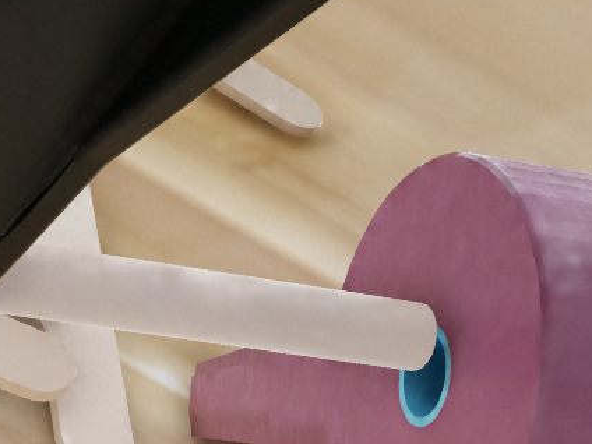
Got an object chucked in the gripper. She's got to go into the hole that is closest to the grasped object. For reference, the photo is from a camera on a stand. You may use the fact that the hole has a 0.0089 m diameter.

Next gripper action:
Shift the object 4 mm down in the image and 3 mm away from the camera. Then slide it straight in.
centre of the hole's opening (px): [424, 375]
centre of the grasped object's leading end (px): [420, 337]
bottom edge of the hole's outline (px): [418, 418]
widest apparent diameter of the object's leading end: 69 px
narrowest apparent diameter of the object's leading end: 35 px
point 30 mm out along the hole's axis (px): [160, 343]
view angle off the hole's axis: 61°
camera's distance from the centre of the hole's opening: 28.0 cm
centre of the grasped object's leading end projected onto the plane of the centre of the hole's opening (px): [444, 340]
